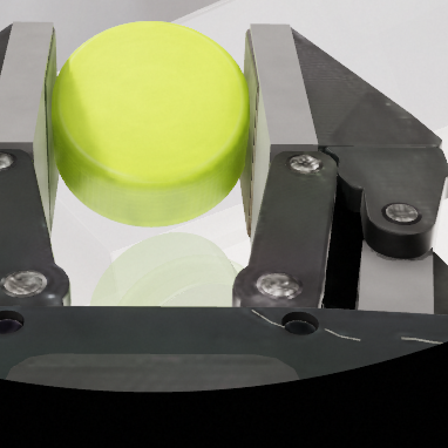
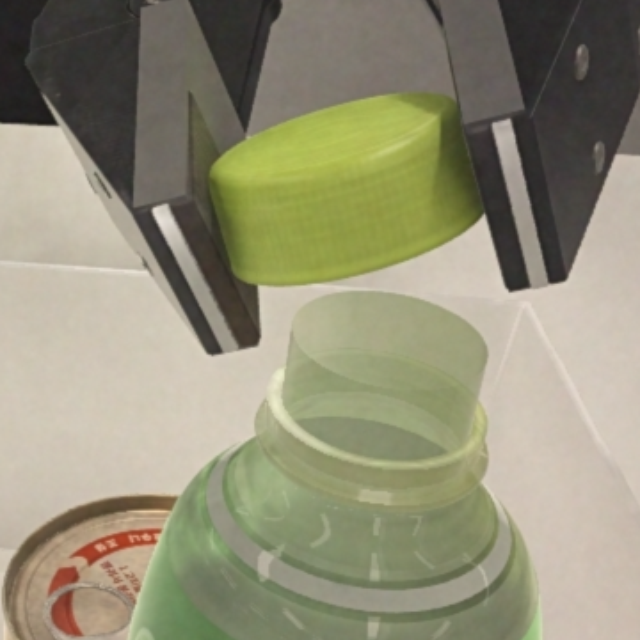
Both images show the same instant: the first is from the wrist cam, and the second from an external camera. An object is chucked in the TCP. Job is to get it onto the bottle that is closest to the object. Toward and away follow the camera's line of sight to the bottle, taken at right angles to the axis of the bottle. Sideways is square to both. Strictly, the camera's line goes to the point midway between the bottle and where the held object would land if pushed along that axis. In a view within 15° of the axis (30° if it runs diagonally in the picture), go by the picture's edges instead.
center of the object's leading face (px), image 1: [150, 141]
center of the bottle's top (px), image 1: [160, 299]
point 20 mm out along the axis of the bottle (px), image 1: [109, 235]
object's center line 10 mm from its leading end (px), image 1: [151, 105]
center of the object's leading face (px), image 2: [356, 232]
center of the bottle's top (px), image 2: [388, 337]
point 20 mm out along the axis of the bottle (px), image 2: [414, 200]
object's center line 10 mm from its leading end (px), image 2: [334, 151]
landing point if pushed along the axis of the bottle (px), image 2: [330, 388]
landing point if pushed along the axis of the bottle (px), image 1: [200, 215]
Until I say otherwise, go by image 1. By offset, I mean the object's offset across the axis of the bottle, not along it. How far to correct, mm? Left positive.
13.4 mm
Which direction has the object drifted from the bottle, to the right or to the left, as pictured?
It has drifted to the right.
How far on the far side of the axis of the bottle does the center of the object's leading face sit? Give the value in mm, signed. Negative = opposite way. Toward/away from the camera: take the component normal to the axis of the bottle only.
9.4
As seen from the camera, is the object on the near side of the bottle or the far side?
far
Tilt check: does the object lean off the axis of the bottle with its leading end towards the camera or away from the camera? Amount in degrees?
18 degrees away
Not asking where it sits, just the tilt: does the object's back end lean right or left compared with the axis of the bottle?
right
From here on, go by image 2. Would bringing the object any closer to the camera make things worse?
Yes
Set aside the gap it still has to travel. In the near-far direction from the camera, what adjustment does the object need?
Move it farther from the camera.
